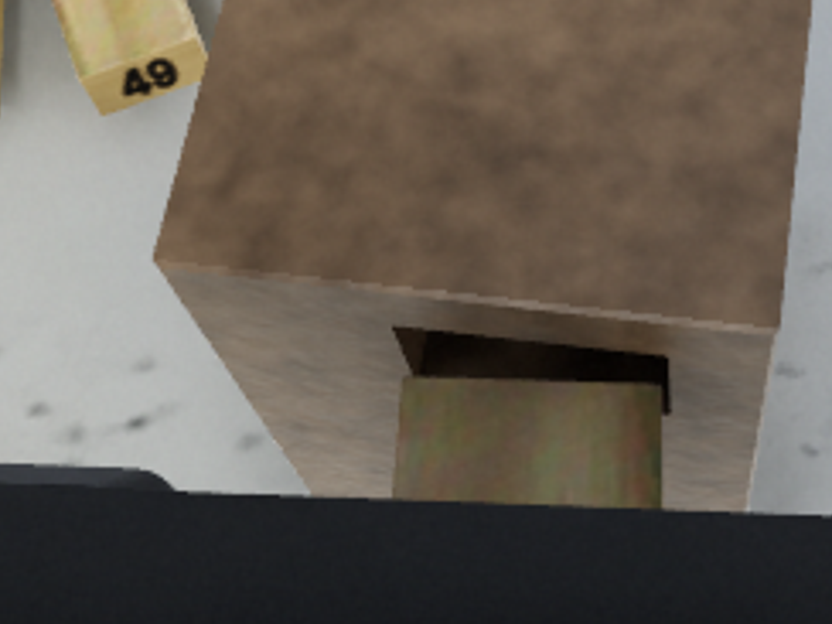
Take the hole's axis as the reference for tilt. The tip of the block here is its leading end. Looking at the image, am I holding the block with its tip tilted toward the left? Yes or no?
Yes
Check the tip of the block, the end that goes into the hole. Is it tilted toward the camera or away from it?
Away from it
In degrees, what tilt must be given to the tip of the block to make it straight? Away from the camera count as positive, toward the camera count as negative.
-5°
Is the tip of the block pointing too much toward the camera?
No
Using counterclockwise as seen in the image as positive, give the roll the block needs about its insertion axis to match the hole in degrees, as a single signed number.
4
